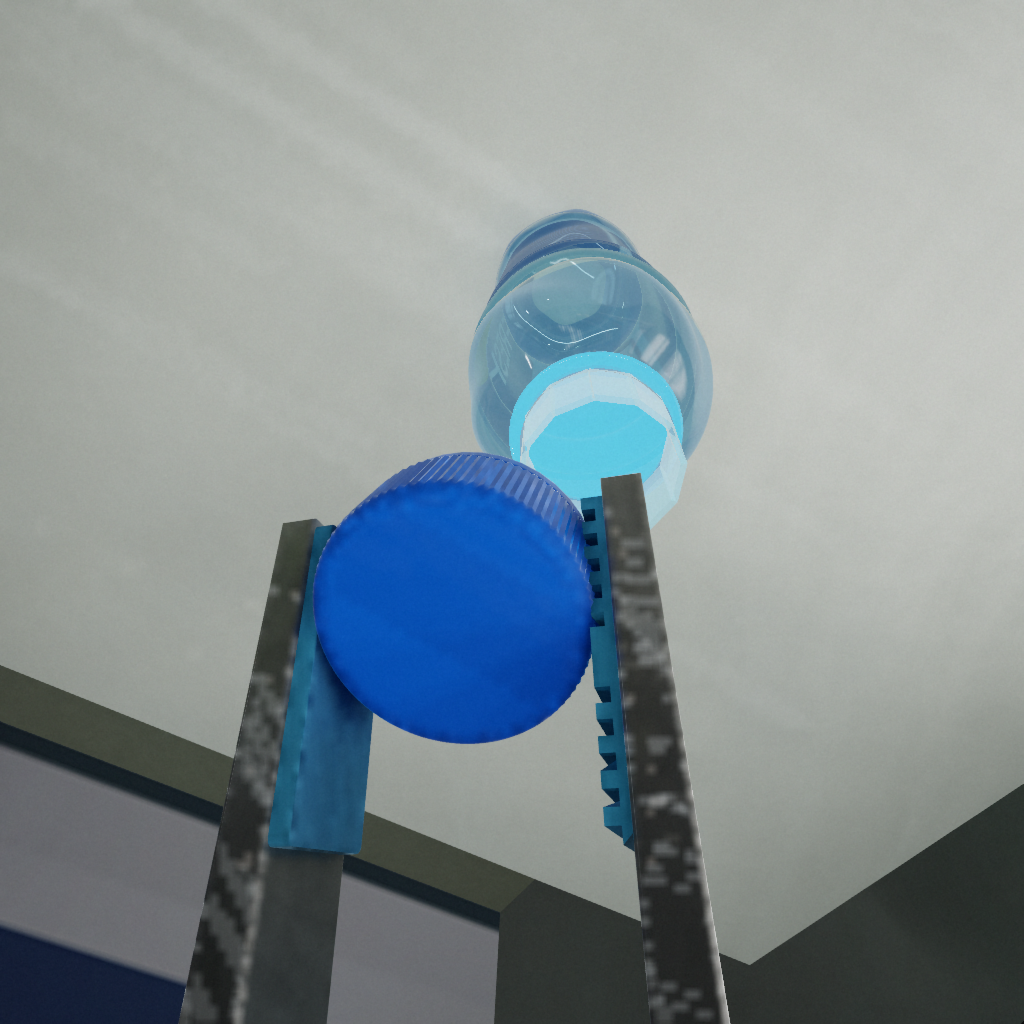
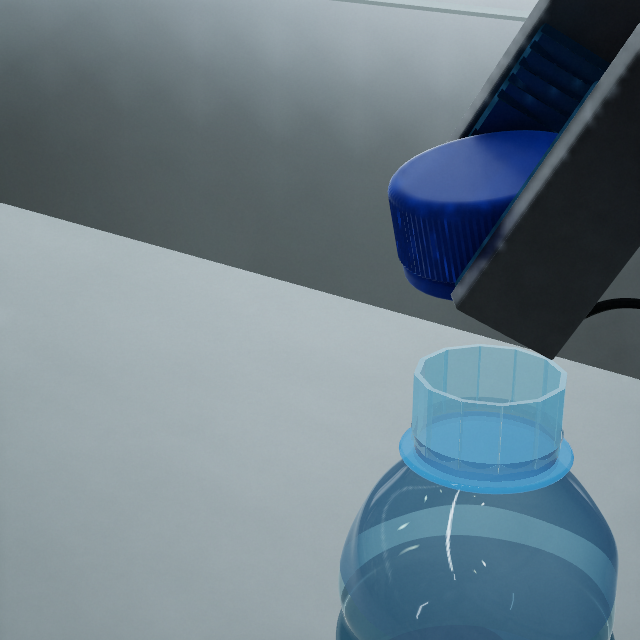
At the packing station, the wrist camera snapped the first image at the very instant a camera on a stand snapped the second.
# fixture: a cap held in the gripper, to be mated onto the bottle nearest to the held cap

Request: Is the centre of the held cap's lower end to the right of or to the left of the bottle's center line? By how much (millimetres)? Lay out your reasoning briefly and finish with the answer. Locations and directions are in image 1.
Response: Leading end at (476, 568), bottle at (601, 474)
Gap along the axis ≈ 36.4 mm
Pushed straight on, it lands at (491, 473)
Its miss has a component of 110.6 px left
Scale that way ≈ 4.67 px/mm
Offset = 110.6 / 4.67 = 23.7 mm
=> 23.7 mm left
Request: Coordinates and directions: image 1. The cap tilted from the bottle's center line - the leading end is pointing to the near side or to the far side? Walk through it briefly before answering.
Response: Leading end at (476, 568)
20 mm back along its center line: (447, 624)
If it were straight, that would be at (464, 648)
The difference has a component of 22.0 px to the near side
At about 5.58 px/mm, that's 22.0 / 5.58 = 3.9 mm
Its tail end leans asin(3.9 / 20) = 11° that way, so its leading end points to the far side
=> Far side
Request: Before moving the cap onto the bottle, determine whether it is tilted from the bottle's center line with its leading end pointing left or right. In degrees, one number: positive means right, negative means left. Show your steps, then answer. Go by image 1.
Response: Leading end at (476, 568)
20 mm back along its center line: (447, 624)
If it were straight, that would be at (464, 648)
The difference has a component of 15.8 px left
At about 7.07 px/mm, that's 15.8 / 7.07 = 2.2 mm
Its tail end leans asin(2.2 / 20) = 6° that way, so its leading end points right
=> 6
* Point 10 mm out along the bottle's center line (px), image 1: (605, 496)
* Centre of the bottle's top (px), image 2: (490, 373)
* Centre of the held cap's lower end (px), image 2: (501, 257)
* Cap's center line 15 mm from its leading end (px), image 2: (491, 190)
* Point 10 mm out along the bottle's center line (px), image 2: (493, 333)
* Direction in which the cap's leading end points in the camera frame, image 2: [0.20, 0.88, 0.44]
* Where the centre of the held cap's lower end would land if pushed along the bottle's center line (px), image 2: (491, 416)
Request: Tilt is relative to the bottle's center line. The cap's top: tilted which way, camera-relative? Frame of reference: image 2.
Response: Toward the camera.
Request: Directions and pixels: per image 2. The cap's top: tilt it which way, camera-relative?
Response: Away from the camera.
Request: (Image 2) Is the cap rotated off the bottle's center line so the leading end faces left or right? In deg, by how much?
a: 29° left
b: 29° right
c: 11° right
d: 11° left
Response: c
